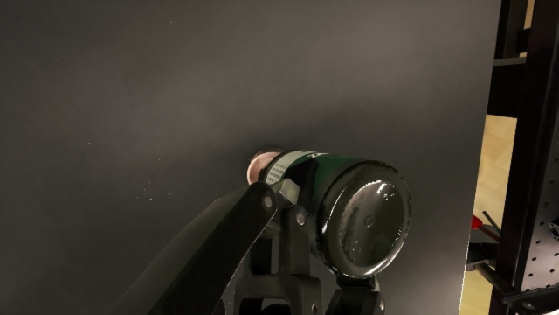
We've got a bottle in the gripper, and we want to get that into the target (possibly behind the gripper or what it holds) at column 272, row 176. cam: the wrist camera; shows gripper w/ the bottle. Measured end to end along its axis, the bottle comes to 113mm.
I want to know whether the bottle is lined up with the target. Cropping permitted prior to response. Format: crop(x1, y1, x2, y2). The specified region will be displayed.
crop(210, 80, 430, 300)
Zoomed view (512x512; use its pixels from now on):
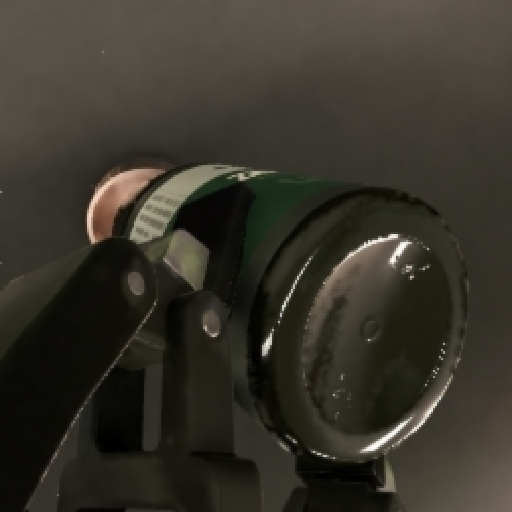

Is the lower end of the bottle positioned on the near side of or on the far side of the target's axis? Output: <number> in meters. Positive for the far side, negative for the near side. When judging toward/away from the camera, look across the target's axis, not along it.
-0.0022

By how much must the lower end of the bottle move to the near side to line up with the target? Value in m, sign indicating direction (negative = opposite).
-0.0022

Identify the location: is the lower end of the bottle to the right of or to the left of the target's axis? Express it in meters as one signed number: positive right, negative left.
+0.0080

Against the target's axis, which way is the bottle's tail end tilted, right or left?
right

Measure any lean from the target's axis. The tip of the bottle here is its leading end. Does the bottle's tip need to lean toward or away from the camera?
It needs to lean toward the camera.

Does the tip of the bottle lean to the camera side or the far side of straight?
It leans to the far side, by 11°.

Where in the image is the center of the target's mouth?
[146, 223]

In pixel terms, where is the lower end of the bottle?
[164, 232]

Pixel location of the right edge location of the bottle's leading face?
[213, 224]

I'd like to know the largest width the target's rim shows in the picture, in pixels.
108

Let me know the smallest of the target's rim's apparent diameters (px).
97

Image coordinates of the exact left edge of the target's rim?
[91, 226]

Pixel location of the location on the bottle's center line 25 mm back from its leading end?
[192, 245]

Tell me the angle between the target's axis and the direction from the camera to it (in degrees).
23

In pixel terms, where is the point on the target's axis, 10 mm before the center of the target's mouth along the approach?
[146, 233]

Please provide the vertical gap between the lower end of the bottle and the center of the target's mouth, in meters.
0.0151

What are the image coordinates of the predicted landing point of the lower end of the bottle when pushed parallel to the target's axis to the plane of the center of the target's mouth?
[163, 218]

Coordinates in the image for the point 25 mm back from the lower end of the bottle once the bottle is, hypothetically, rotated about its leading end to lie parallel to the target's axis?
[167, 260]

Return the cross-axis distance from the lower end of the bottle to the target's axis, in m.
0.0082
